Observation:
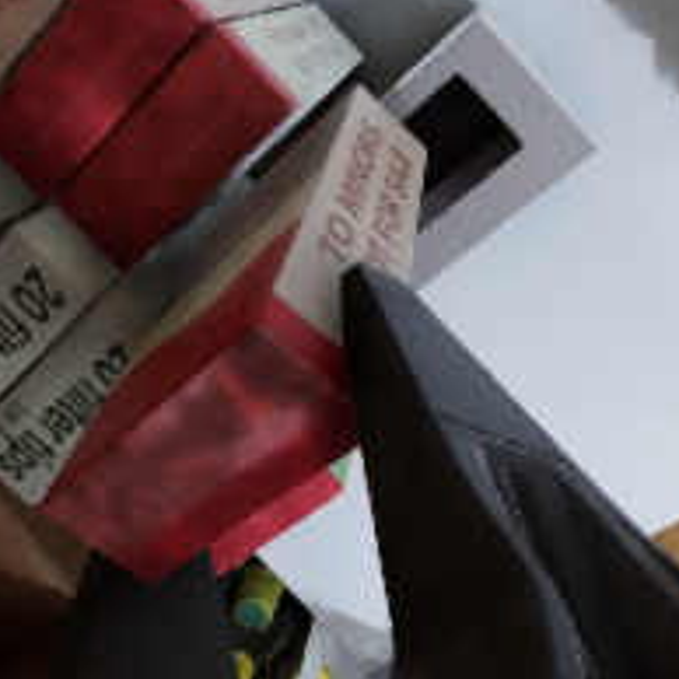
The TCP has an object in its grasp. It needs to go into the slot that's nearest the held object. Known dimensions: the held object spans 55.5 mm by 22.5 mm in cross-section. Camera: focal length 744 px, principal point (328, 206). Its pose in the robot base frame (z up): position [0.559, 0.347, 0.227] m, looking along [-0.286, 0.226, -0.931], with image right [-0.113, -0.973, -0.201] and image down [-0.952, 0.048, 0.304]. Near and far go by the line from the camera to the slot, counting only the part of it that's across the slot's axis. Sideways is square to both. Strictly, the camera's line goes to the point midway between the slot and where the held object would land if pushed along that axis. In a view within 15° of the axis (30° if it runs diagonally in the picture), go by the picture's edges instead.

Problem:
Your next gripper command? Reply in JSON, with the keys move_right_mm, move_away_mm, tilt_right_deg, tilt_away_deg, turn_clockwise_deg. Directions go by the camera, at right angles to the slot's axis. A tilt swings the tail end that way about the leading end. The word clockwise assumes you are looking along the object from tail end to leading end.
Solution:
{"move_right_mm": 18.0, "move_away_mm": -10.2, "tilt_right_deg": -6, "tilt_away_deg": -9, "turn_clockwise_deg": 1}
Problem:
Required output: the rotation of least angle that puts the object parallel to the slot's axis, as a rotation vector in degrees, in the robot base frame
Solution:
[0, 11, 0]
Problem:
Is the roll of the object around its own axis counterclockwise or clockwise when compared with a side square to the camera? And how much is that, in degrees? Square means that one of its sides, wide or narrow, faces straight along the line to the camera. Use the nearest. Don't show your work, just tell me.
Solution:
clockwise, 22°
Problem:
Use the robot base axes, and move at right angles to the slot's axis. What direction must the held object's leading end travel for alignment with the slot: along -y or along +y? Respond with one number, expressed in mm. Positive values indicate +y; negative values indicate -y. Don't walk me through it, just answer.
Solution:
-21
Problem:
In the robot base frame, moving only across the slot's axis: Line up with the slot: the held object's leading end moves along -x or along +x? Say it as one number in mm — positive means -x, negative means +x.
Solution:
+2
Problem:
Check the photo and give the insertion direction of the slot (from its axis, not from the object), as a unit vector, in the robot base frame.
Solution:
[0.00, 0.00, -1.00]
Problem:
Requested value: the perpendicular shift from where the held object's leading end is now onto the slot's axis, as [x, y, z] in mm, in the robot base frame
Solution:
[-1.9, -20.6, 0.0]
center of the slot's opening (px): (402, 185)
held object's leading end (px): (313, 190)
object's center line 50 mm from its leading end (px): (261, 314)
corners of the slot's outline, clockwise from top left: (289, 222), (457, 70), (525, 145), (352, 287)
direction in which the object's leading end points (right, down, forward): [0.17, -0.47, 0.86]
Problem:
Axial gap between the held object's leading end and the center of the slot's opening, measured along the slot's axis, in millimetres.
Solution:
Unclear at this size: probably 0 to 13 mm. A closer look would help.
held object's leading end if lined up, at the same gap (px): (399, 193)
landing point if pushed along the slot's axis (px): (319, 182)
